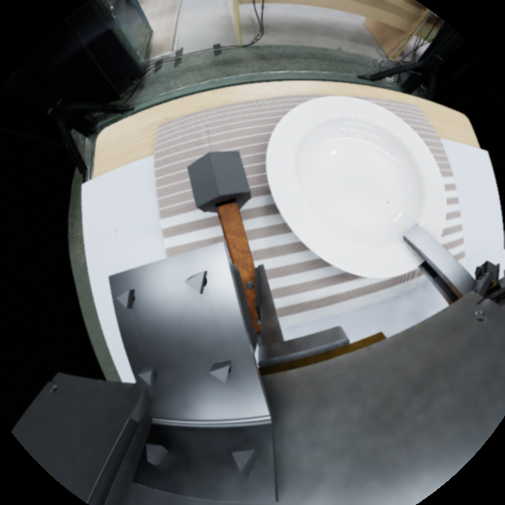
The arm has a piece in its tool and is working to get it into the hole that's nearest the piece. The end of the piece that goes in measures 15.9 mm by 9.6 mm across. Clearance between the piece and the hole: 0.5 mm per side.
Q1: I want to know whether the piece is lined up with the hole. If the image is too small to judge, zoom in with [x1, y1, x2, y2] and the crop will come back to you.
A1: [170, 190, 270, 290]
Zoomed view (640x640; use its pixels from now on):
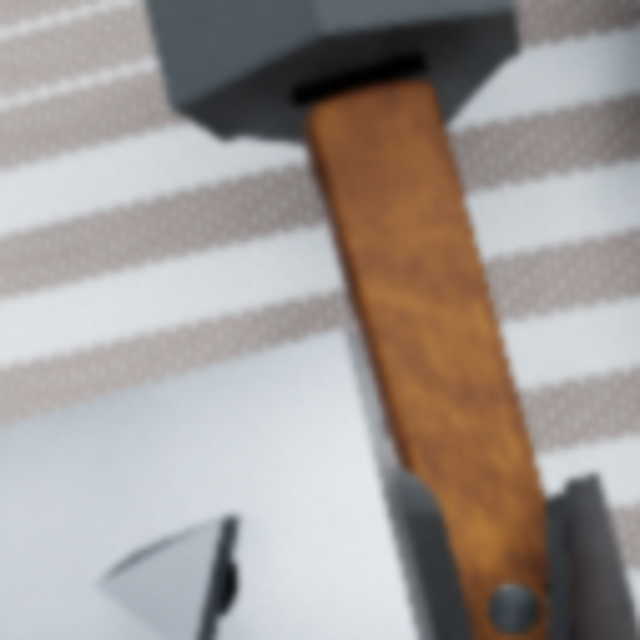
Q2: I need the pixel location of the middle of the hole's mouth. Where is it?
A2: (356, 80)
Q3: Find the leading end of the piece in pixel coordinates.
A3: (362, 96)
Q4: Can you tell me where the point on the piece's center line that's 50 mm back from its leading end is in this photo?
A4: (481, 513)
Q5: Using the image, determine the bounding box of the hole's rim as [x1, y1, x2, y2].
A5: [289, 53, 428, 105]
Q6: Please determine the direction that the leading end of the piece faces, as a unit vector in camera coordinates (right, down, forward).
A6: [-0.28, -0.96, -0.01]
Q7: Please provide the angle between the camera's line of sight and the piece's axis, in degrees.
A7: 76 degrees
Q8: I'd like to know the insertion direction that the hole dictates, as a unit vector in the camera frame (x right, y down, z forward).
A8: [-0.26, -0.96, -0.03]
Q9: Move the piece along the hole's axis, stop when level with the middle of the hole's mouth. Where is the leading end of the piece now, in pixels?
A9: (356, 75)
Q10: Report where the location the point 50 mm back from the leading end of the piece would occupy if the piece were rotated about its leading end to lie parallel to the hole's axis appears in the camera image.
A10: (475, 514)
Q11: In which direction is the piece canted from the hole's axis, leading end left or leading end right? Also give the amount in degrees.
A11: Left, 1 degree
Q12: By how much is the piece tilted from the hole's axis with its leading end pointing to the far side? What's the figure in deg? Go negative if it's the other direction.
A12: 1
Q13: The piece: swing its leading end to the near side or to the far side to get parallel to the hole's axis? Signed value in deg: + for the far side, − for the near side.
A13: -1
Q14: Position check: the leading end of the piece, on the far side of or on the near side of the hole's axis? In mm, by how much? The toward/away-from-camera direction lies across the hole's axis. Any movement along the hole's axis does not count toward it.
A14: Can't tell exactly from this view: probably between 11.0 mm to the near side and 1.0 mm to the far side. I'd look again from closer, or from another side.
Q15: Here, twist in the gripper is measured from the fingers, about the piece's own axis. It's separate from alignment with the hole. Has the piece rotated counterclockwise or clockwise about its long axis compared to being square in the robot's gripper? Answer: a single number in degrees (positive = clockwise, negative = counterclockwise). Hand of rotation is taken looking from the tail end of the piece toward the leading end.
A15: 11
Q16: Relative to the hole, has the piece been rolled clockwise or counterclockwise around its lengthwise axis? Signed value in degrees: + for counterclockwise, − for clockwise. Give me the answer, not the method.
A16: -8
